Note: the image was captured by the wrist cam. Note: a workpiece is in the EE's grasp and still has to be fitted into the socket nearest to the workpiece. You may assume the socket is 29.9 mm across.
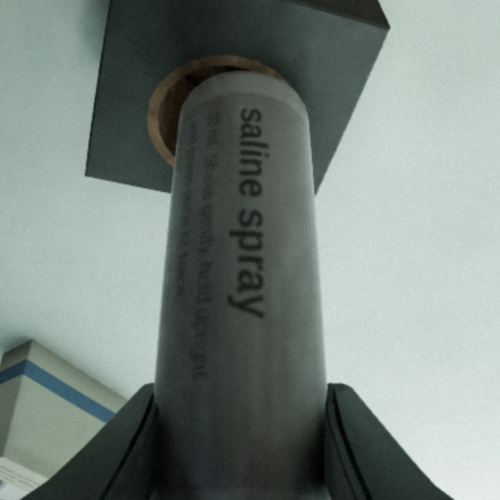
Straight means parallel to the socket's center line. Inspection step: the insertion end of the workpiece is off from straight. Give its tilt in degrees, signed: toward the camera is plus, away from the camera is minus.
11.4°
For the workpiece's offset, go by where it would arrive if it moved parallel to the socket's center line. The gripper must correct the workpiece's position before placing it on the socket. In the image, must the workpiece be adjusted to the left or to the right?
To the left
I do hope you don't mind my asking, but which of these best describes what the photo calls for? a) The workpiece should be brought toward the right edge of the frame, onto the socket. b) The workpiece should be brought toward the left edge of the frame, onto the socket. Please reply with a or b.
b
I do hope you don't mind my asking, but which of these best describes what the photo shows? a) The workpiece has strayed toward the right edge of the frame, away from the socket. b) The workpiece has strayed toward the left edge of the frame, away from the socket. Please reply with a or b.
a
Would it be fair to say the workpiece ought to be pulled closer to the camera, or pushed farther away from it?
pushed
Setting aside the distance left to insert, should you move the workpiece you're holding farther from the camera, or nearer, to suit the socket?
Farther
